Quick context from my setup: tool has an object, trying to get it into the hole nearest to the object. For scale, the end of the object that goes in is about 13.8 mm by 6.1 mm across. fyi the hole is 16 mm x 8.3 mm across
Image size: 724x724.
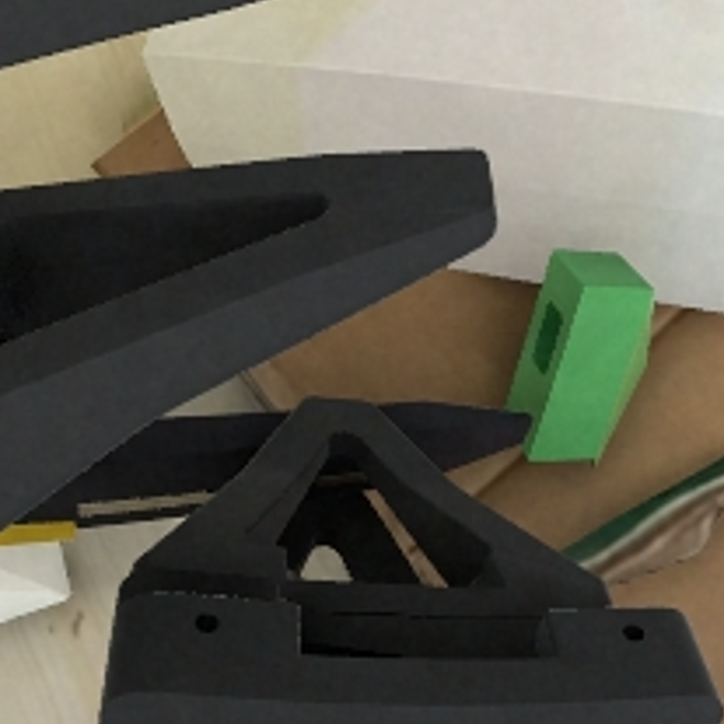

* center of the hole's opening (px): (547, 338)
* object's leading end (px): (528, 427)
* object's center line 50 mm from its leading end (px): (314, 455)
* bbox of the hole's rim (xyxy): [531, 299, 564, 378]
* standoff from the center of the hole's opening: 5 mm
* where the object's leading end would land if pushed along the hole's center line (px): (546, 427)
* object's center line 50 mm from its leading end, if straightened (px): (310, 426)

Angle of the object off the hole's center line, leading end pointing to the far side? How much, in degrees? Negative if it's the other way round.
3.3

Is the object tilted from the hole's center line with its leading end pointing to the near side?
no

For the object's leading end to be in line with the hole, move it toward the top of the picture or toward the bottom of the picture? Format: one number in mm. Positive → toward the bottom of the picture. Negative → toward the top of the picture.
-20

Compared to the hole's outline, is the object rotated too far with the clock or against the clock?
with

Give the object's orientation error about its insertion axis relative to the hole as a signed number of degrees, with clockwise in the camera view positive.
11.0°

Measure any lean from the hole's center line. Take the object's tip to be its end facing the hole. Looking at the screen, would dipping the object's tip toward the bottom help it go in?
Yes

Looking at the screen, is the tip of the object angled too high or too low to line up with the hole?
Too high

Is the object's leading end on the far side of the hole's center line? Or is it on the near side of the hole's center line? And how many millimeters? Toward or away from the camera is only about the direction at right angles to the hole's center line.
near side, 1 mm
